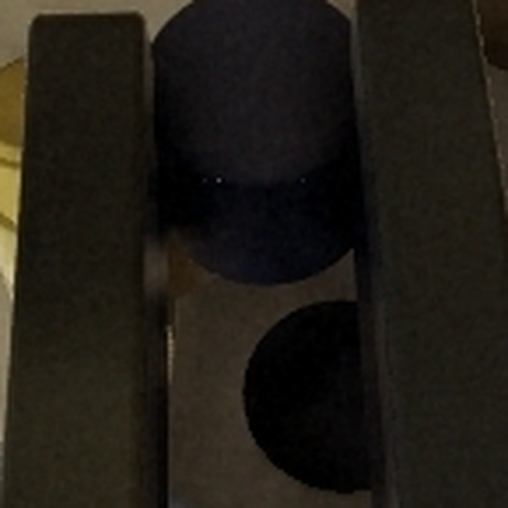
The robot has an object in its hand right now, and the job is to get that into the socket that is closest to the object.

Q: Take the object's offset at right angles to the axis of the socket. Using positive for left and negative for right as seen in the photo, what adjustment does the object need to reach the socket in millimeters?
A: -5 mm
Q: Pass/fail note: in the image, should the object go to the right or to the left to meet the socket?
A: To the right
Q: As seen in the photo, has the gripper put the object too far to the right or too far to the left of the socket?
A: It has put it too far to the left.
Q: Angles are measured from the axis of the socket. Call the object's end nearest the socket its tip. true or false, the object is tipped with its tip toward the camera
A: false
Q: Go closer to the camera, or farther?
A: Closer.
